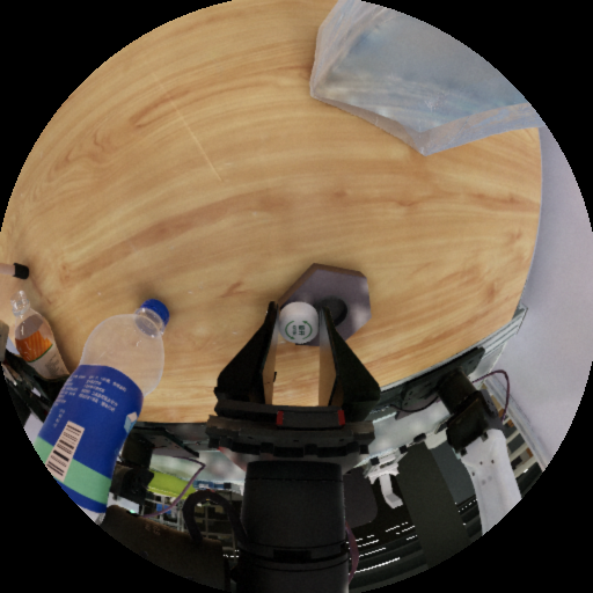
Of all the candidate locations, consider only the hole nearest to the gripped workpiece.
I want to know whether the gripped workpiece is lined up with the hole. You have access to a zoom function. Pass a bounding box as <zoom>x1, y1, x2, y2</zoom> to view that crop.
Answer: <zoom>190, 240, 390, 440</zoom>
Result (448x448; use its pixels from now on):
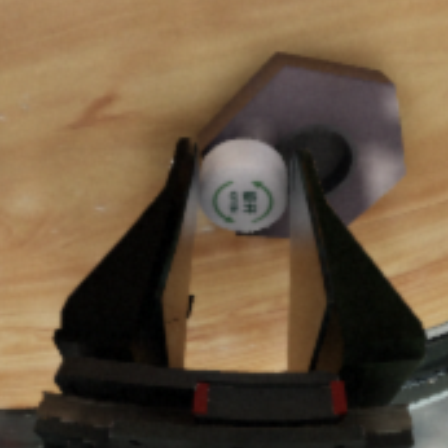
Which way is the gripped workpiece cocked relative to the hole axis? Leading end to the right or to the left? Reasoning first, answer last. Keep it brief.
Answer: Leading end at (243, 174)
10 mm back along its center line: (243, 192)
If it were straight, that would be at (248, 191)
The difference has a component of 5.1 px to the left
At about 2.96 px/mm, that's 5.1 / 2.96 = 1.7 mm
Its tail end leans asin(1.7 / 10) = 10° that way, so its leading end points to the right
Answer: Right
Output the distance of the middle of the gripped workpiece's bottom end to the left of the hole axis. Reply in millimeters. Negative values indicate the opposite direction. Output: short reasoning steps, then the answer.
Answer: Leading end at (243, 174), hole at (312, 166)
Gap along the axis ≈ 4.0 mm
Pushed straight in, it lands at (241, 167)
Its miss has a component of 67.1 px to the left
Scale that way ≈ 2.72 px/mm
Offset = 67.1 / 2.72 = 24.7 mm
Answer: 24.7
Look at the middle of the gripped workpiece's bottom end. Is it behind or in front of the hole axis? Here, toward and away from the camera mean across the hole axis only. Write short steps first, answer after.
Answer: Leading end at (243, 174), hole at (312, 166)
Gap along the axis ≈ 4.0 mm
Pushed straight in, it lands at (241, 167)
Its miss has a component of 24.3 px toward the viewer
Scale that way ≈ 2.17 px/mm
Offset = 24.3 / 2.17 = 11.2 mm
Answer: In front
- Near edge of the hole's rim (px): (302, 133)
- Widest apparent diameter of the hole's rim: 84 px
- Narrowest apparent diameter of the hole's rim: 65 px
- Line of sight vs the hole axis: 39°
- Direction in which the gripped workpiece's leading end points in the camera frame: [0.02, -0.54, 0.84]
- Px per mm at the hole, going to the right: 2.7
